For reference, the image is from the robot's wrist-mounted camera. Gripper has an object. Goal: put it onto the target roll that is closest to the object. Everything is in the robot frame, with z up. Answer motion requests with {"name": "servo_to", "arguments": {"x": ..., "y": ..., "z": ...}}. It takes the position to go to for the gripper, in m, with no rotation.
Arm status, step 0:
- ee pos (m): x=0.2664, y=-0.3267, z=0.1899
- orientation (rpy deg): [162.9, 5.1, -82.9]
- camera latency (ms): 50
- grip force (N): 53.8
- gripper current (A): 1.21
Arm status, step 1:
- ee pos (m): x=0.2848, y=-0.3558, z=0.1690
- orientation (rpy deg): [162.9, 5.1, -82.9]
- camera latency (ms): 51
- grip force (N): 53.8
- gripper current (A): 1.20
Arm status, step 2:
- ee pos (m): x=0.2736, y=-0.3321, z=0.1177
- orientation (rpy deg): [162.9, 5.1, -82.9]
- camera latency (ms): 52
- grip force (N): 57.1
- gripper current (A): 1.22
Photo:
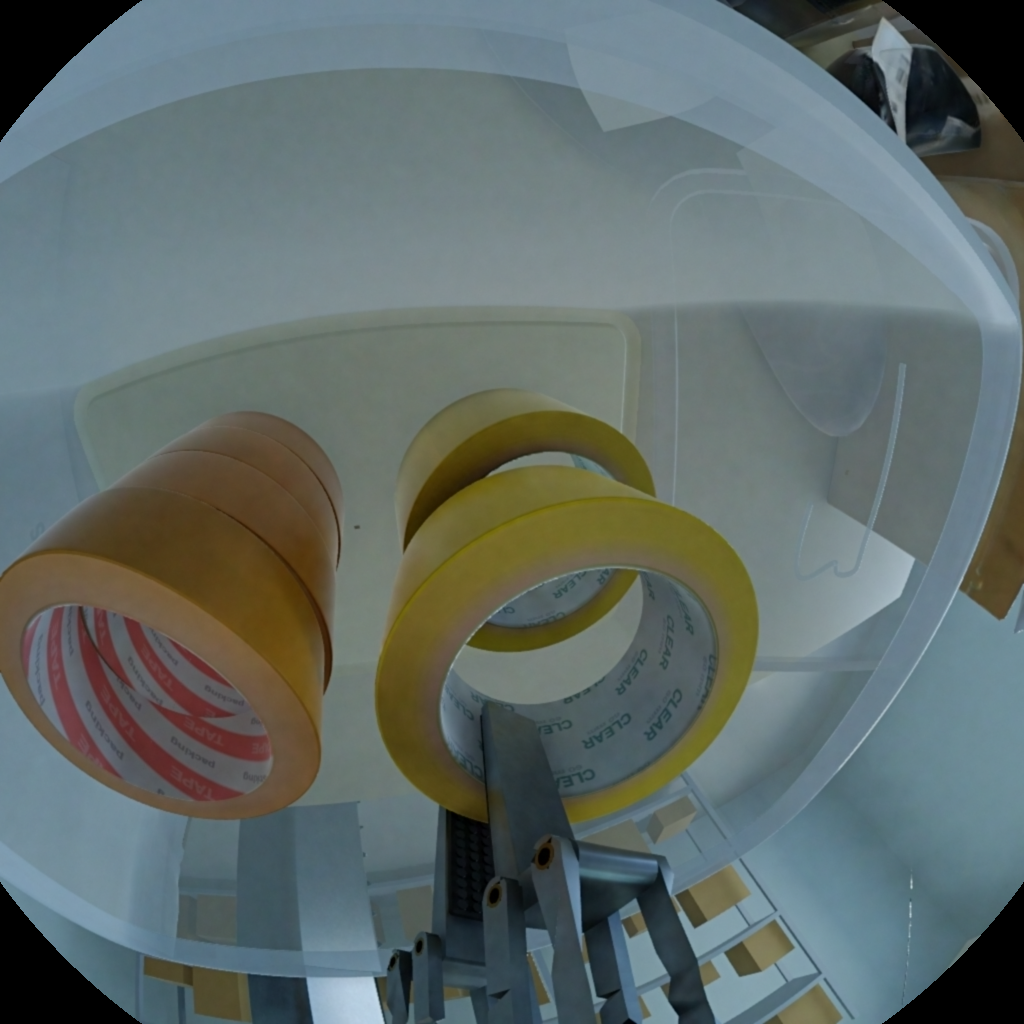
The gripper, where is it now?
x=0.2736, y=-0.3321, z=0.1177

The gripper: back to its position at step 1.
{"name": "servo_to", "arguments": {"x": 0.2848, "y": -0.3558, "z": 0.1690}}

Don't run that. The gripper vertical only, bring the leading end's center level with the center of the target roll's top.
{"name": "servo_to", "arguments": {"x": 0.2736, "y": -0.3321, "z": 0.0973}}
